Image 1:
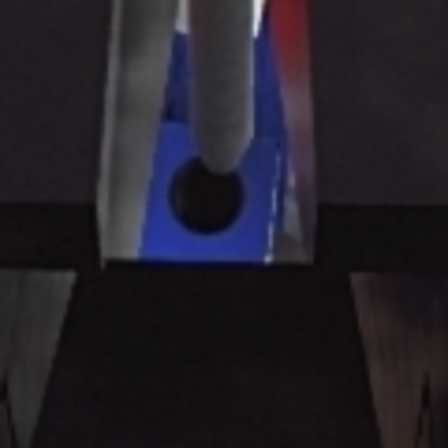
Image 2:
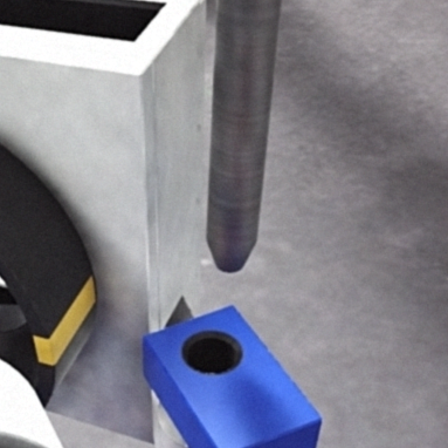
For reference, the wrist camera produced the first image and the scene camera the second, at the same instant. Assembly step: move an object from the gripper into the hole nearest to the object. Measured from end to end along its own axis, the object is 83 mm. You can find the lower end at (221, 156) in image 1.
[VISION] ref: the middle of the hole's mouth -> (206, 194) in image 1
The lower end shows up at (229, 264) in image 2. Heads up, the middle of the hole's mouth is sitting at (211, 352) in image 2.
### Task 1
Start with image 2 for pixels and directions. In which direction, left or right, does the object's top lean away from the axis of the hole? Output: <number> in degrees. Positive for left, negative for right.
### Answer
0
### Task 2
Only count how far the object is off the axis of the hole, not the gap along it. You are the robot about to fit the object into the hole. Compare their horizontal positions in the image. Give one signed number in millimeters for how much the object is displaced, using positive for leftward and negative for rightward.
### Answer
-2 mm
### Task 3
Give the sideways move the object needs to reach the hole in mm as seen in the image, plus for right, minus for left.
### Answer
-2 mm
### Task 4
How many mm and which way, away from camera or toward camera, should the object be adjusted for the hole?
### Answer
4 mm toward the camera.
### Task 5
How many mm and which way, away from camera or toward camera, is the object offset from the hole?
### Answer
4 mm away from the camera.
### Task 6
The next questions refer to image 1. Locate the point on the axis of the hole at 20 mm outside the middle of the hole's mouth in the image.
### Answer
(204, 95)
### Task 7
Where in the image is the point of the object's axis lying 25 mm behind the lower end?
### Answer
(221, 17)
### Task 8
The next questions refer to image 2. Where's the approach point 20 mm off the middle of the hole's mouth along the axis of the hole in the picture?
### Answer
(218, 252)
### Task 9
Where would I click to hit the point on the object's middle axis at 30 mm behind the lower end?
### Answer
(244, 69)
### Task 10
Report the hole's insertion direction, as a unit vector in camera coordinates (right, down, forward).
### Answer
[0.09, 0.66, 0.75]
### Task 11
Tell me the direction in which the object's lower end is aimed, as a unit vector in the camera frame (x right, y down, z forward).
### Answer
[0.09, 0.66, 0.75]
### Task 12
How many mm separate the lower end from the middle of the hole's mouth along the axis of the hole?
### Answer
15 mm
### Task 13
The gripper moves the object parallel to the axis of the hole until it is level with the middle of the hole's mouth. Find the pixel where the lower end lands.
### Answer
(223, 335)
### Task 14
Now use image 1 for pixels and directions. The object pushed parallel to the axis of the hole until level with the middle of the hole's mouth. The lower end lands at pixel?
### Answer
(222, 227)
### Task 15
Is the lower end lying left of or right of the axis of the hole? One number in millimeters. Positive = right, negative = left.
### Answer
+2
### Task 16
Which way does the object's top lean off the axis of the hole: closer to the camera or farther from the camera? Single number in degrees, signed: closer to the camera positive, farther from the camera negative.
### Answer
0
